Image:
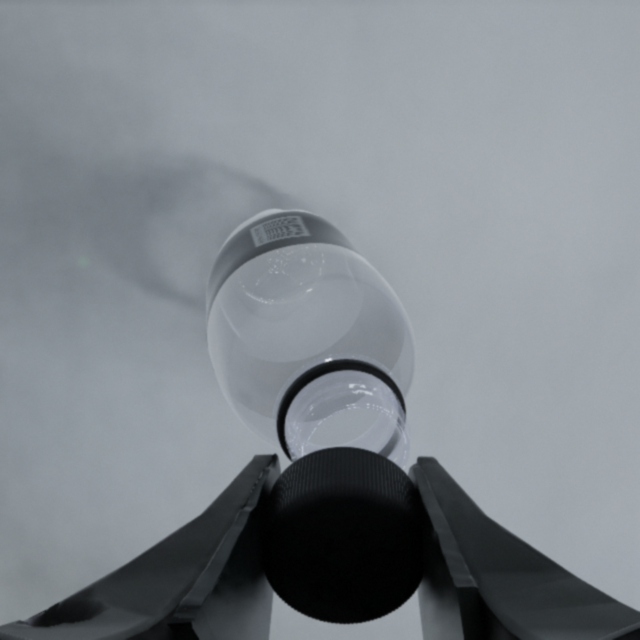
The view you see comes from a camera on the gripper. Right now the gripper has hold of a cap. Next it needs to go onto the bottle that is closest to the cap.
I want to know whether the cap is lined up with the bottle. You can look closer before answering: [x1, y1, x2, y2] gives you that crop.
[180, 300, 510, 630]
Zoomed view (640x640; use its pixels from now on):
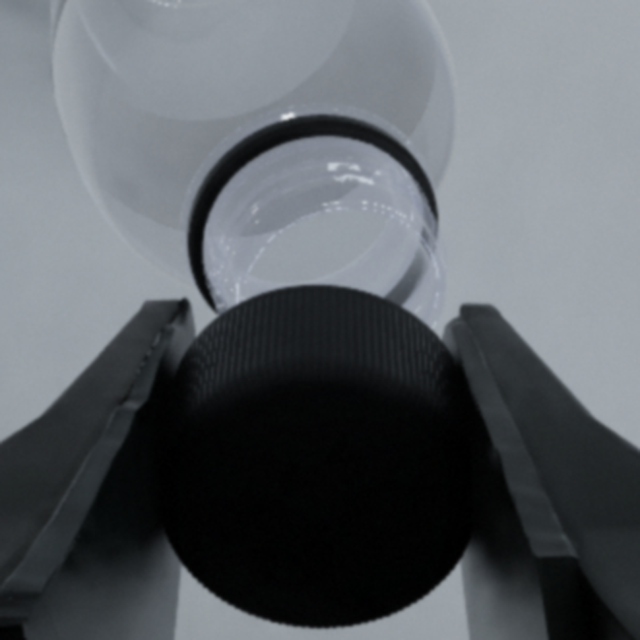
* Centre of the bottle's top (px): (340, 299)
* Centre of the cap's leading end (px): (318, 413)
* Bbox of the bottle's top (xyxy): [230, 199, 448, 393]
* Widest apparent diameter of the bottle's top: 223 px
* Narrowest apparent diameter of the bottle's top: 188 px
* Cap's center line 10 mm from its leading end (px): (317, 479)
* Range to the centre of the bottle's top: 15.1 cm
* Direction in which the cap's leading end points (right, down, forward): [0.04, -0.35, 0.94]
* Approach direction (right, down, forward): [-0.17, -0.35, 0.92]
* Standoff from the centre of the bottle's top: 1.56 cm
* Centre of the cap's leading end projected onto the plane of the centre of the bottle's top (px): (290, 328)
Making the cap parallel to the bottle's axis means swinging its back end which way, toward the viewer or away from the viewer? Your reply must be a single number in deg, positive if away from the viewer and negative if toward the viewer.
3.8
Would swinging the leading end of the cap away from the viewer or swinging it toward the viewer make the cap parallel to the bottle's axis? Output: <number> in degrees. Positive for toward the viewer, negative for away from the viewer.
3.8
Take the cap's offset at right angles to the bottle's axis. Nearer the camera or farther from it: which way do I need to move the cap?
Nearer the camera.
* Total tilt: 11.9°
